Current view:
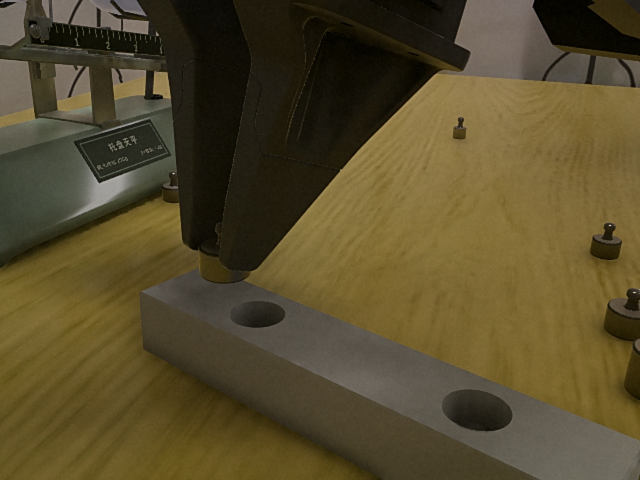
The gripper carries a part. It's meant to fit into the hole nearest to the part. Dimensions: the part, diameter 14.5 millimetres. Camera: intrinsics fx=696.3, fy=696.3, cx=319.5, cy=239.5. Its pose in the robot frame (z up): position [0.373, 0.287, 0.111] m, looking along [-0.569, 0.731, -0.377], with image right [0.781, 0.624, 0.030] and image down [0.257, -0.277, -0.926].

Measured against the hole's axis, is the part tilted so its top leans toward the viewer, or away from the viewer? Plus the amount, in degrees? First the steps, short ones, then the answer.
Bottom at (225, 273)
10 mm back along its center line: (224, 240)
If it were straight, that would be at (224, 240)
The difference has a component of 0.2 px toward the viewer
At about 1.38 px/mm, that's 0.2 / 1.38 = 0.1 mm
Its top leans asin(0.1 / 10) = 1° that way, so its bottom points away from the viewer
Answer: toward, 1°
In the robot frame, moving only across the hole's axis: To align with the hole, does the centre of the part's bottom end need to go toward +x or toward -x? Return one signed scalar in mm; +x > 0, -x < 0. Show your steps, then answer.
Move to the right ≈ 8.6 mm, along [0.71, 0.71, 0.00]
Move away from the viewer ≈ -9.5 mm, along [-0.71, 0.71, 0.00]
x: 8.6 × 0.71 + -9.5 × -0.71 = 12.9 mm
Answer: 12.9
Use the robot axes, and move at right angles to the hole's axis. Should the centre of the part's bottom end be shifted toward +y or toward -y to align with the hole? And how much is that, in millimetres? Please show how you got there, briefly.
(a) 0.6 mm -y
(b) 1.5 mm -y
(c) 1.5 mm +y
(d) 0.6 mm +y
Move to the right ≈ 8.6 mm, along [0.71, 0.71, 0.00]
Move away from the viewer ≈ -9.5 mm, along [-0.71, 0.71, 0.00]
y: 8.6 × 0.71 + -9.5 × 0.71 = -0.6 mm
Answer: a
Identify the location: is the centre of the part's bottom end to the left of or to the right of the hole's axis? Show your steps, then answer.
Bottom at (225, 273), hole at (257, 313)
Gap along the axis ≈ 8.1 mm
Pushed straight in, it lands at (226, 298)
Its miss has a component of 31.0 px to the left
Scale that way ≈ 3.61 px/mm
Offset = 31.0 / 3.61 = 8.6 mm
Answer: left
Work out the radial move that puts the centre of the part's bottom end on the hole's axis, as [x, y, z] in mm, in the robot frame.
[12.8, -0.7, 0.0]
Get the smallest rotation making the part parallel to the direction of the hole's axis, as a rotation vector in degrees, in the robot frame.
[0, -1, 0]
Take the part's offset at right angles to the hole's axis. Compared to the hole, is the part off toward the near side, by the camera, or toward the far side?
Toward the far side, 9.5 mm.
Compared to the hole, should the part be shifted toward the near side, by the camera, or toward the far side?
Toward the near side, 9.5 mm.
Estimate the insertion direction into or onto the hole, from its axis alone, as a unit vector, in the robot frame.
[0.00, 0.00, -1.00]
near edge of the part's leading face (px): (225, 284)
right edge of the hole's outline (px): (285, 313)
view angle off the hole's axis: 62°
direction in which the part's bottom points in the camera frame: [-0.03, 0.92, 0.39]
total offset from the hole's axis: 12.8 mm
